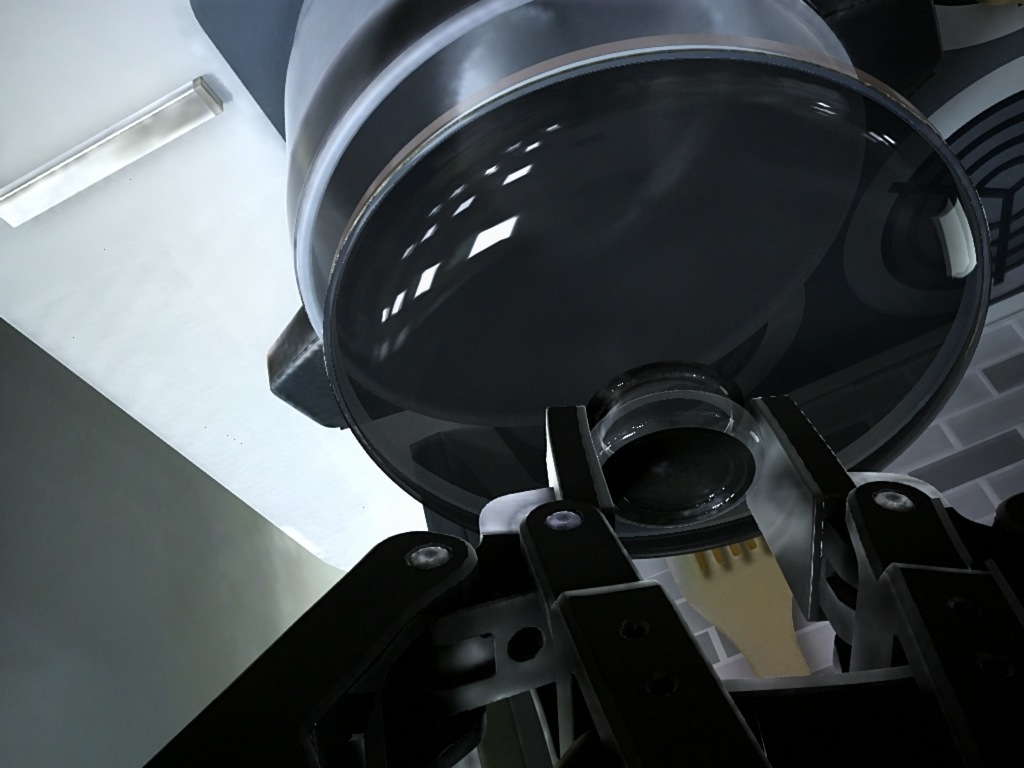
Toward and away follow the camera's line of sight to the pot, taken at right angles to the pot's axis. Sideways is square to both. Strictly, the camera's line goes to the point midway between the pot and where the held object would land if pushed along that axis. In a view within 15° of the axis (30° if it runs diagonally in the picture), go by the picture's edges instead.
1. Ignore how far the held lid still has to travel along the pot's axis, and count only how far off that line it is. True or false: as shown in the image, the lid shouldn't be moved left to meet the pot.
False
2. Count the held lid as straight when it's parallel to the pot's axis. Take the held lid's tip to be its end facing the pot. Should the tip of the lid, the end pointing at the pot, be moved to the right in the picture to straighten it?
No
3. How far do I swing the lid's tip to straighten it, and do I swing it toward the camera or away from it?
9°, toward the camera
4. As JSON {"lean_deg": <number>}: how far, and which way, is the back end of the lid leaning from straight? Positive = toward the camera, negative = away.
{"lean_deg": 9}
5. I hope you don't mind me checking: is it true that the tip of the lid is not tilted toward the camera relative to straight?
Yes
